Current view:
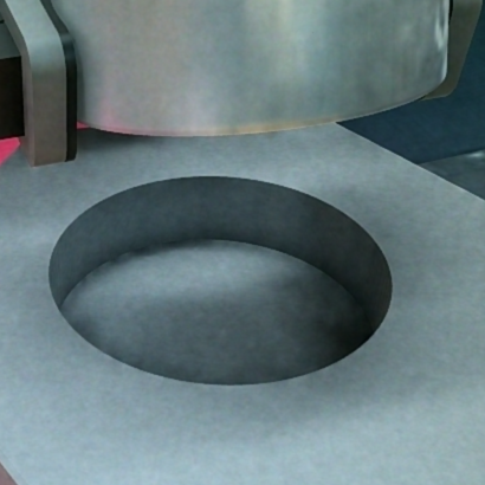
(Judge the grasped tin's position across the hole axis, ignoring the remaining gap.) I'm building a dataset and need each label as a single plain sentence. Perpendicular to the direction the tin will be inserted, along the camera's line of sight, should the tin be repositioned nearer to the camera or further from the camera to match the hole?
It should be repositioned further from the camera.

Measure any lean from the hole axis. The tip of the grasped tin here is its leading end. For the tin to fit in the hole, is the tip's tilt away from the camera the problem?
No

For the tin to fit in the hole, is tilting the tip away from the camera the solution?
Yes

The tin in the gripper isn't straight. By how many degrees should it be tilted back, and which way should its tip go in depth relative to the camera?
15°, tip away from the camera

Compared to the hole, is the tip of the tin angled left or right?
Right.

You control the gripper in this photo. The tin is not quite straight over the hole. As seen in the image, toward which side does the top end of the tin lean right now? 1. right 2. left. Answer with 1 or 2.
2

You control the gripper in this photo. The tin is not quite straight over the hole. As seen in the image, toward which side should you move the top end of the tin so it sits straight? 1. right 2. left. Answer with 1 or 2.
1

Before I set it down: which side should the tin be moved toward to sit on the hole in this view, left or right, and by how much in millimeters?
Left, 2.9 millimeters

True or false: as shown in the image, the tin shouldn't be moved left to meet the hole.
False

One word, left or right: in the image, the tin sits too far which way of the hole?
right
